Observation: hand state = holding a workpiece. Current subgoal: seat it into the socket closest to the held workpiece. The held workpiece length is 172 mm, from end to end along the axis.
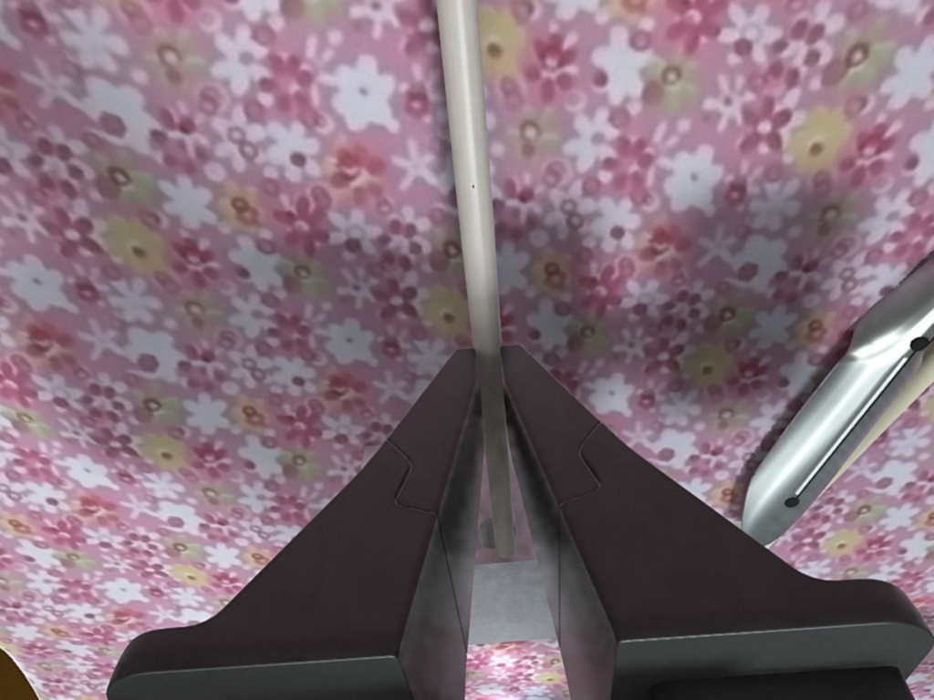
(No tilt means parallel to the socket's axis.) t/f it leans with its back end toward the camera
false

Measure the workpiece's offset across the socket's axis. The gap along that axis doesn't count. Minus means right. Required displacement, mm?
1.6 mm

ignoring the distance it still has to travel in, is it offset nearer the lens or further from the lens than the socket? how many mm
nearer the lens, 7.7 mm

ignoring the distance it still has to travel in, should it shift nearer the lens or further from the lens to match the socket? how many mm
further from the lens, 7.7 mm

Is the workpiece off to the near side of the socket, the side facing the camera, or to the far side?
near
